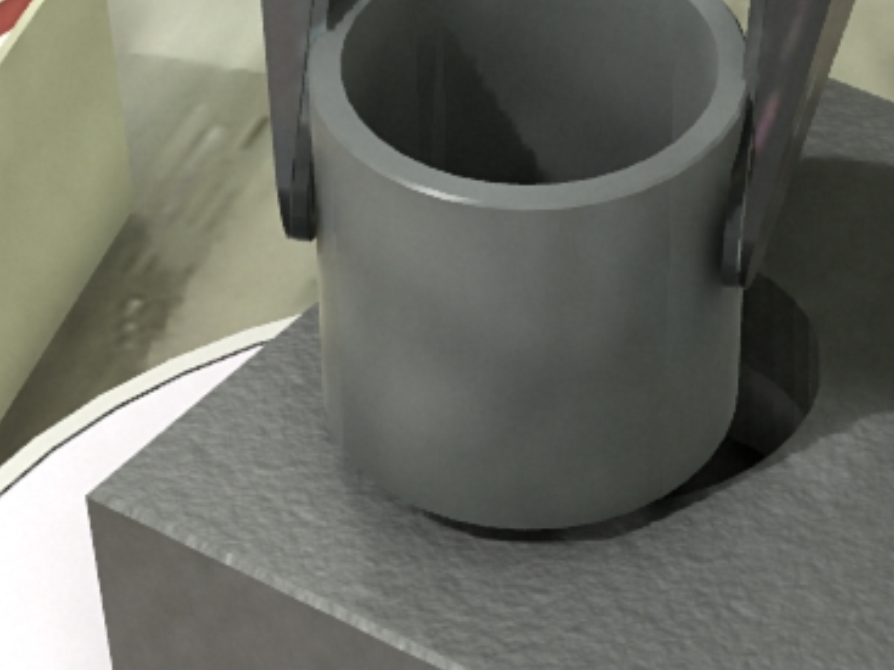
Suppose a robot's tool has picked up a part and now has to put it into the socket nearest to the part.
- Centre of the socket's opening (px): (613, 367)
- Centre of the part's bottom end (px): (530, 385)
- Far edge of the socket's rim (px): (605, 239)
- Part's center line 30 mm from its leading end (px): (529, 92)
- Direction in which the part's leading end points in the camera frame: [0.01, 0.72, 0.69]
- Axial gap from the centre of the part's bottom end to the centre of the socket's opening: 3.2 mm
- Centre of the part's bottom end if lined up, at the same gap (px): (612, 336)
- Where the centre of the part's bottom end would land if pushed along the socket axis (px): (532, 415)

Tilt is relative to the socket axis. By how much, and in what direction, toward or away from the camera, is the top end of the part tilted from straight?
4° toward the camera

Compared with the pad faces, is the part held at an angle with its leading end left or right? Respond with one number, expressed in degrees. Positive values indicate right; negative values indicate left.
0

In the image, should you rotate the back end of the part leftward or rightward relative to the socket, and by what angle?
Leftward, 3°

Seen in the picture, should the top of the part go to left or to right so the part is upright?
left

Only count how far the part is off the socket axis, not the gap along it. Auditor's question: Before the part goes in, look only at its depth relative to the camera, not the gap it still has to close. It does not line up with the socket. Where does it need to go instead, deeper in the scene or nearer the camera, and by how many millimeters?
Deeper in the scene, 5.5 mm

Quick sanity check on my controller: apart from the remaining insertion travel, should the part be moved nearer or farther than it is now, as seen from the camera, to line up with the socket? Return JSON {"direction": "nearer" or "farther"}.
{"direction": "farther"}
